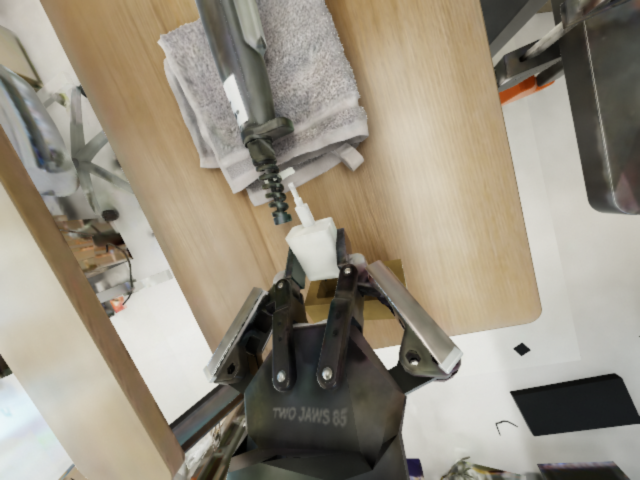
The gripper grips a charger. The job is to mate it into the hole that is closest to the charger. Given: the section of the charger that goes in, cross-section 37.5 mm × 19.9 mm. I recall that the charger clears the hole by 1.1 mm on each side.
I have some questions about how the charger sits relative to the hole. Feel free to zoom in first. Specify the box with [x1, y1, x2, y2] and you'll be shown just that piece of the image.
[250, 170, 430, 350]
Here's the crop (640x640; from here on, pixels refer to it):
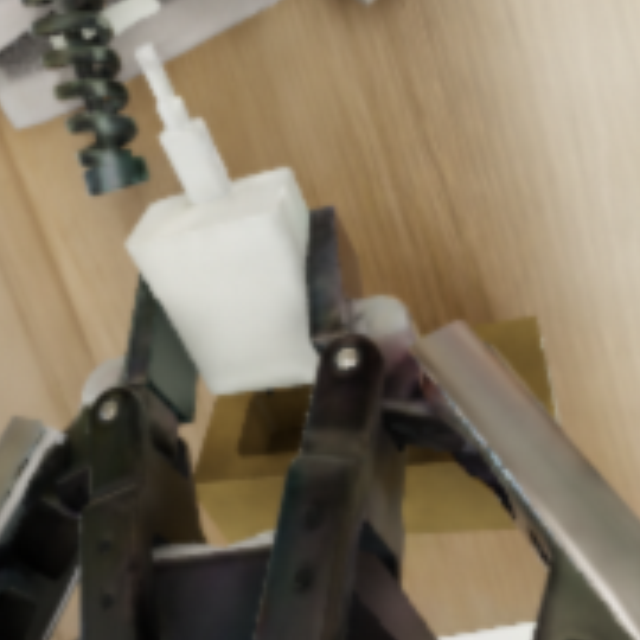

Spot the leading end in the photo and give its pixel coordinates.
[295, 385]

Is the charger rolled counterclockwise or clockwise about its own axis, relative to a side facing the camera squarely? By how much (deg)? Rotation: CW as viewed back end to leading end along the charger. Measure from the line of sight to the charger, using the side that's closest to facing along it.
28.8 deg clockwise

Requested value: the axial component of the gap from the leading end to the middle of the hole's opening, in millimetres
10

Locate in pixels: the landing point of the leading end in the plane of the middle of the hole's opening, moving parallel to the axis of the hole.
[308, 410]

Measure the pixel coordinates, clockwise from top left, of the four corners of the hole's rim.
[250, 394], [385, 375], [382, 443], [234, 458]

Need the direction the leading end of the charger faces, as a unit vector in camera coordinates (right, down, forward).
[0.38, 0.80, 0.47]

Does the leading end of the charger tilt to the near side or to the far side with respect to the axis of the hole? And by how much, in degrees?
1.6 deg to the near side

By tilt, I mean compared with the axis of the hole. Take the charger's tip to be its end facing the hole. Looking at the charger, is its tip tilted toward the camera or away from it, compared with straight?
toward

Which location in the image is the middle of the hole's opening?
[310, 416]

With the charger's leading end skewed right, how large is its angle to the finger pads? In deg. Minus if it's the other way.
1.5

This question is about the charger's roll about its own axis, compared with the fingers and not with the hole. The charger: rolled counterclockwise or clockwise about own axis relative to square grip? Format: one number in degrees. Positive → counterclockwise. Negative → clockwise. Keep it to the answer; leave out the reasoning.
-7.0
